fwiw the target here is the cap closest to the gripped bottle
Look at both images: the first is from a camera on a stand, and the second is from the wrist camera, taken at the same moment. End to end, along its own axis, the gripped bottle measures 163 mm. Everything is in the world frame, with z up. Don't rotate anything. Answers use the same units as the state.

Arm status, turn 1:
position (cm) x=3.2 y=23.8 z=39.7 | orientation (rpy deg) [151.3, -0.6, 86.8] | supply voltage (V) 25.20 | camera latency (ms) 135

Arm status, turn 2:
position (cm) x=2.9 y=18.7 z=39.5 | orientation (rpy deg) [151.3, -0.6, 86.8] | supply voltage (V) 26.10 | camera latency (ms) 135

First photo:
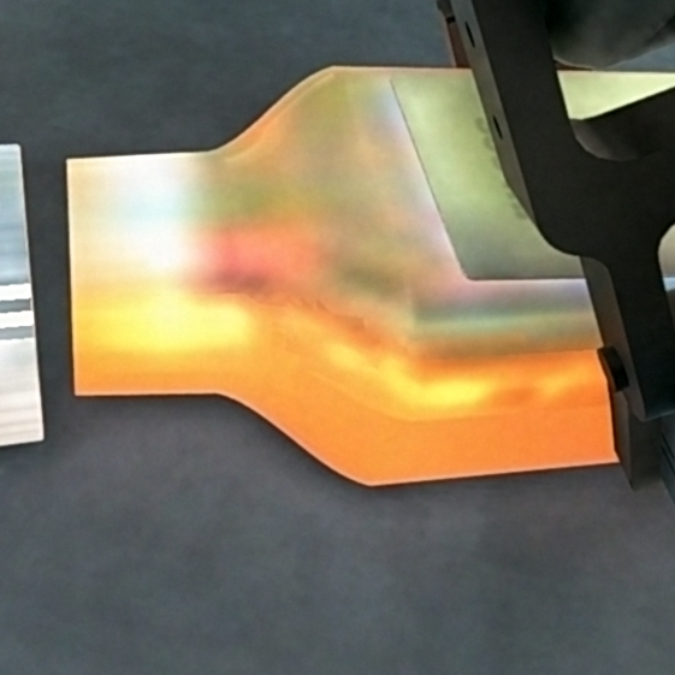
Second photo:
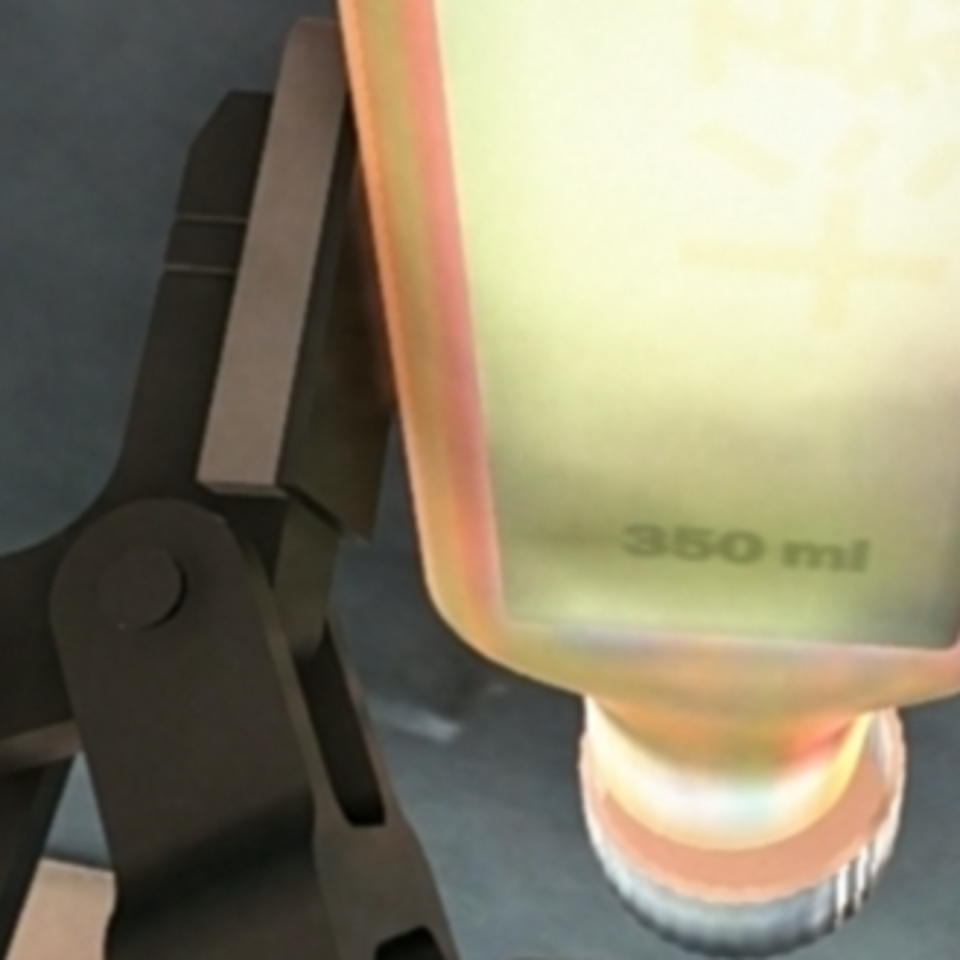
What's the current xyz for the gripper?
x=2.9 y=18.7 z=39.5
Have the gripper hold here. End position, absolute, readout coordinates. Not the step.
x=2.9 y=18.7 z=39.5
